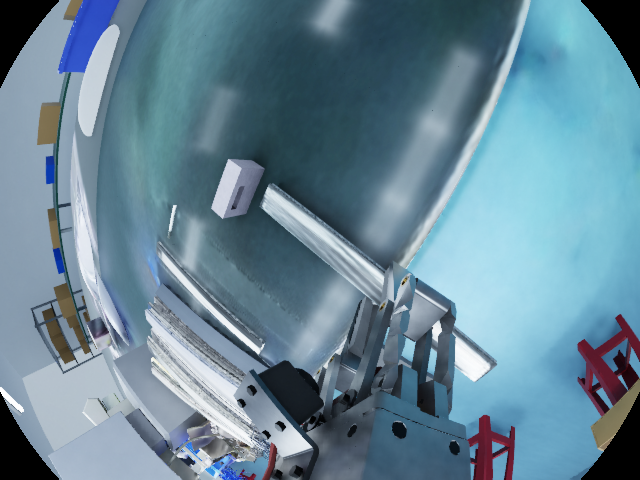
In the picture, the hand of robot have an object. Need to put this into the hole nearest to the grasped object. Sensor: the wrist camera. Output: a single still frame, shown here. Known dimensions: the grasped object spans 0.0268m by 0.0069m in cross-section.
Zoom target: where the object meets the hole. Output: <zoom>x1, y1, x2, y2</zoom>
<zoom>210, 110, 360, 260</zoom>
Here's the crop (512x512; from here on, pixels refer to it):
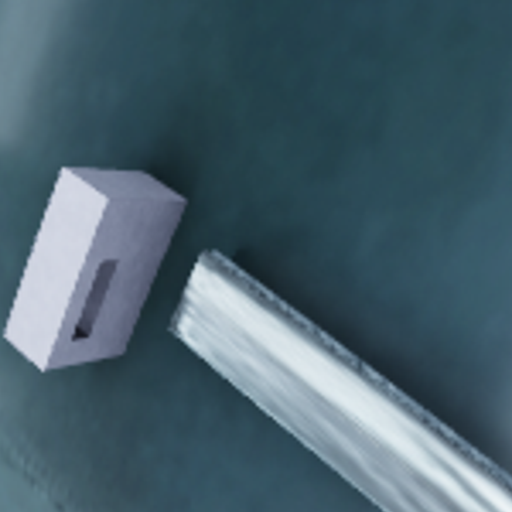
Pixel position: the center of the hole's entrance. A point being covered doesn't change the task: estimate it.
(94, 300)
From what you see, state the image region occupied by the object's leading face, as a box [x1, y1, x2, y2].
[167, 249, 218, 329]
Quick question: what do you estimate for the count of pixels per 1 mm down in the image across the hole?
3.3
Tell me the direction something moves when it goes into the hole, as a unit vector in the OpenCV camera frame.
[-0.78, -0.58, 0.23]
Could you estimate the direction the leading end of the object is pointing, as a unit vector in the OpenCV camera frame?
[-0.74, -0.60, 0.30]
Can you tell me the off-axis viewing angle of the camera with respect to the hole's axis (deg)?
55°
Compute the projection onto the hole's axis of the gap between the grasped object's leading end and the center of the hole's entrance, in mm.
24 mm
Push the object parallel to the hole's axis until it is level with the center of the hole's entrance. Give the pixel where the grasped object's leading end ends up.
(137, 249)
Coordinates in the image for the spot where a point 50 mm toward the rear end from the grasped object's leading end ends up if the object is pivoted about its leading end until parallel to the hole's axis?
(323, 386)
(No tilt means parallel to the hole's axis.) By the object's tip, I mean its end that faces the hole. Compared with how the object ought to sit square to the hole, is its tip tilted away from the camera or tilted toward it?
Away from the camera
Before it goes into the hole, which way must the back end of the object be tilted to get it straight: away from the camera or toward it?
The back end must be tilted 4° away from the camera.
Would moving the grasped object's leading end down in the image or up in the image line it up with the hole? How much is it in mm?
Down, 20 mm
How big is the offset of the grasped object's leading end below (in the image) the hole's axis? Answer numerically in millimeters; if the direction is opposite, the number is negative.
-20
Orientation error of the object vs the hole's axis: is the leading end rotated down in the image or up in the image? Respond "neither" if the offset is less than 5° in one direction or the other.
neither
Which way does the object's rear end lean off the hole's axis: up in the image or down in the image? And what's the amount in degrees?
Down, 2°
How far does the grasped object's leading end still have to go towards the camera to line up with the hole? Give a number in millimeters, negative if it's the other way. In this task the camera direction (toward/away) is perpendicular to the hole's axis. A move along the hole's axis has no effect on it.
1
